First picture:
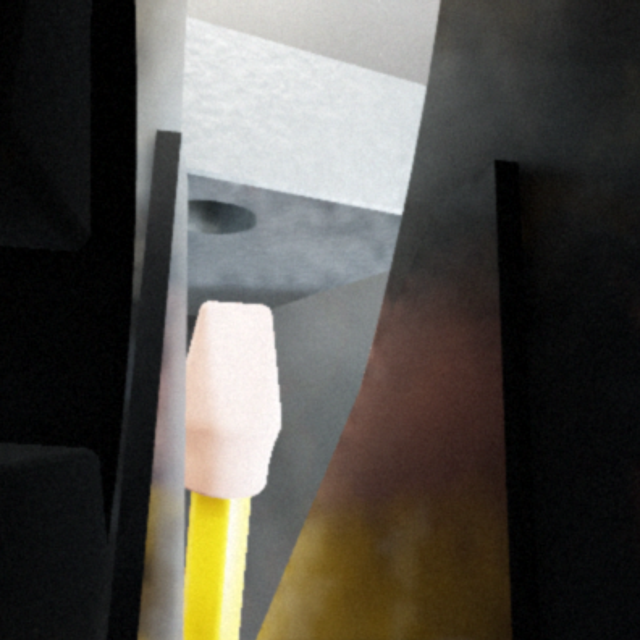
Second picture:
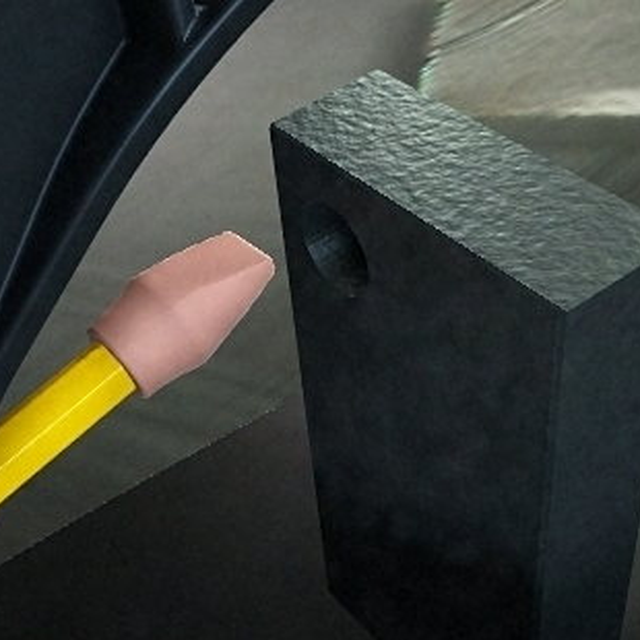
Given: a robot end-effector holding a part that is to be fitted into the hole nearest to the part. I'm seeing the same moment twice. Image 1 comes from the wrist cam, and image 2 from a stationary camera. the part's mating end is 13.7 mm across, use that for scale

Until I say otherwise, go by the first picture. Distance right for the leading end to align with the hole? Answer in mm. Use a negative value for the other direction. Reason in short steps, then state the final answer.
Leading end at (236, 303), hole at (207, 218)
Gap along the axis ≈ 13.5 mm
Pushed straight in, it lands at (242, 200)
Its miss has a component of 33.7 px right
Scale that way ≈ 7.31 px/mm
Offset = 33.7 / 7.31 = 4.6 mm
Final answer: -4.6

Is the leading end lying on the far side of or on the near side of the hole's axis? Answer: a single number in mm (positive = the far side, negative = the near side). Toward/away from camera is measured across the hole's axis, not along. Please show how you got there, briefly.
The first picture: leading end at (236, 303), hole at (207, 218)
The second picture: leading end at (254, 248), hole at (334, 249)
Let g be the gap along the axis, d the offset away from the first picture's camera, and s the offset to the right in the first picture
s ≈ 4.6 mm
In the first picture it looks 10.2 mm out along the axis: 0.95 g + 0.32 d - 0.01 s = 10.2
In the second picture it looks -5.0 mm across the axis (down is positive): 0.9 d + 0.44 s = -5.0
Solving: g = 13.4 mm, d = -7.8 mm
Final answer: -7.8

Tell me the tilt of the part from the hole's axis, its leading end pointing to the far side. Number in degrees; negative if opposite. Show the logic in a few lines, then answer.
If it were straight, the part would be seen about 80° from end-on
It's seen about 92° from end-on
Its tail end leans 92 - 80 = 12° to the far side, so its leading end points to the near side
Final answer: -12
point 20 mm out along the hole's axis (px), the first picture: (198, 356)
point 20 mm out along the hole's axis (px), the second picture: (214, 317)
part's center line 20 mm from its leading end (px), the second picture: (135, 348)
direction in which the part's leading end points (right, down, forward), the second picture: [0.75, -0.64, 0.19]
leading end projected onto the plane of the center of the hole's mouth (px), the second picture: (338, 202)
